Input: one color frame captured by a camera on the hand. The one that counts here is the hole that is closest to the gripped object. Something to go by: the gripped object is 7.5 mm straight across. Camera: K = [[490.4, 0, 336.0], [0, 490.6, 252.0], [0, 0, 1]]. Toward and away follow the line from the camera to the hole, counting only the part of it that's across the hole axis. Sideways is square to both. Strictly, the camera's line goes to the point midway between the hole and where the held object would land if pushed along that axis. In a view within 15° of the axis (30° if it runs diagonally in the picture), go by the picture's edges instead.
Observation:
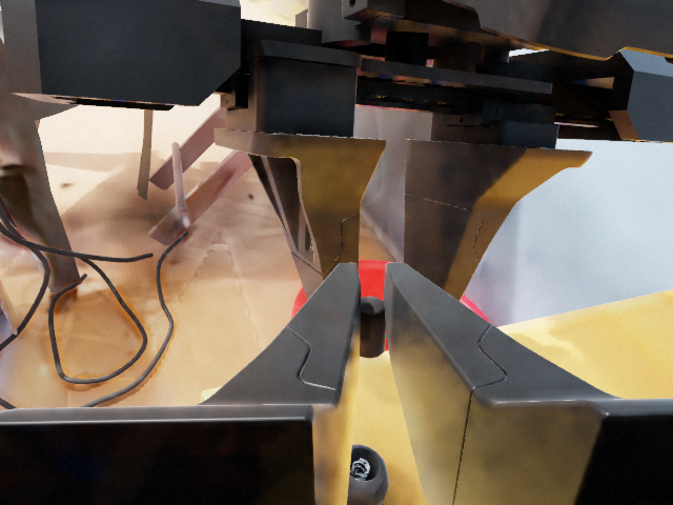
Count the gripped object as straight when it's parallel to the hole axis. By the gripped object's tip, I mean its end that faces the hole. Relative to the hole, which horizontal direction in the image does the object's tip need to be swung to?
Left
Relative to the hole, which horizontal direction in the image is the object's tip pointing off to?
Right
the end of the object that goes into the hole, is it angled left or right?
right
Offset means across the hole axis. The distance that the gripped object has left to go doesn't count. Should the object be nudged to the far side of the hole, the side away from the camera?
No
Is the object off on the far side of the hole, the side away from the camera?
Yes
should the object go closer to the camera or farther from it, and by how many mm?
closer to the camera, 5 mm
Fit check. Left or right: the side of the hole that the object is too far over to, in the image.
Left
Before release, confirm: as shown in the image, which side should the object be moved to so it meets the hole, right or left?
Right
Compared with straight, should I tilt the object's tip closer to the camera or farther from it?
Farther from the camera.
